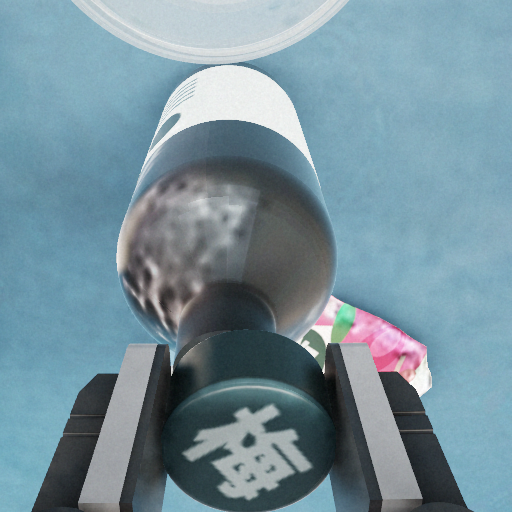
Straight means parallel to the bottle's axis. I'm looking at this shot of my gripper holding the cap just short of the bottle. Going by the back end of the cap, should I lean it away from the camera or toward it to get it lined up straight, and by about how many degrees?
Away from the camera, 3°
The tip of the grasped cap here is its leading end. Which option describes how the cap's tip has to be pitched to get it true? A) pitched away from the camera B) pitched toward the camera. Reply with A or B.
B
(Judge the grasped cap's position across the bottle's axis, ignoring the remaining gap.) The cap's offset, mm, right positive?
4 mm
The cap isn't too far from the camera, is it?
No, it isn't.
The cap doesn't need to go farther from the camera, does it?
Yes, it does.
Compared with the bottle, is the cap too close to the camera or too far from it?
Too close
